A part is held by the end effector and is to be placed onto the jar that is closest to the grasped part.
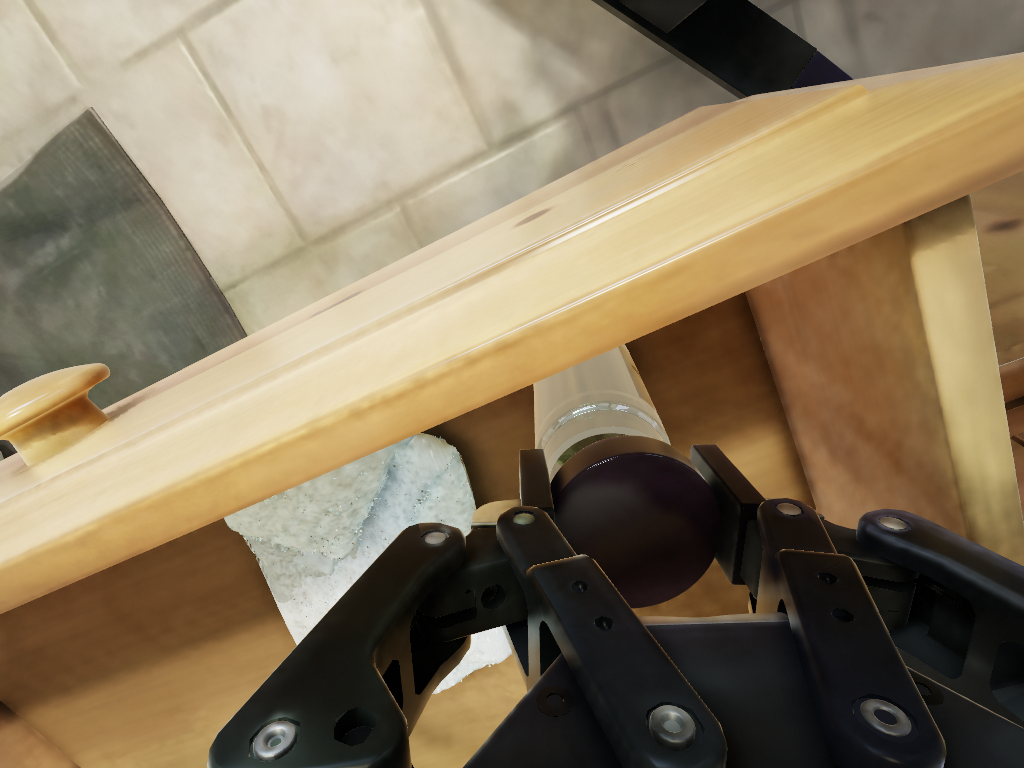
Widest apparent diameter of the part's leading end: 165 px
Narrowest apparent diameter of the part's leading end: 145 px
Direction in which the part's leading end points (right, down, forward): [-0.01, -0.28, 0.96]
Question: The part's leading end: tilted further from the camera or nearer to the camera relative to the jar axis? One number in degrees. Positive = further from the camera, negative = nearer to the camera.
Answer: 7
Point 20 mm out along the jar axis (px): (617,530)
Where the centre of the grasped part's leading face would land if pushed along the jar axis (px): (619,488)
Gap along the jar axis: 10.6 mm
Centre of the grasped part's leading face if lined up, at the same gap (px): (613,508)
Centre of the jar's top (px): (608,486)
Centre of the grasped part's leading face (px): (625,511)
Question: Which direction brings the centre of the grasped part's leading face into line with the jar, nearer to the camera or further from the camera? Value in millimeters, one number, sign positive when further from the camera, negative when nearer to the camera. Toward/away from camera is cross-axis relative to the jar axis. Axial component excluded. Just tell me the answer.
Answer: -1.6
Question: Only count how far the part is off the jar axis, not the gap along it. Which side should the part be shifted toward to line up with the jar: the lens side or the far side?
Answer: the lens side
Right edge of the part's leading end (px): (706,492)
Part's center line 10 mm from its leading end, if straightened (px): (631,535)
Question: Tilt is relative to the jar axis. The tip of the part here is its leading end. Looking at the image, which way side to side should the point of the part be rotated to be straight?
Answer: Right
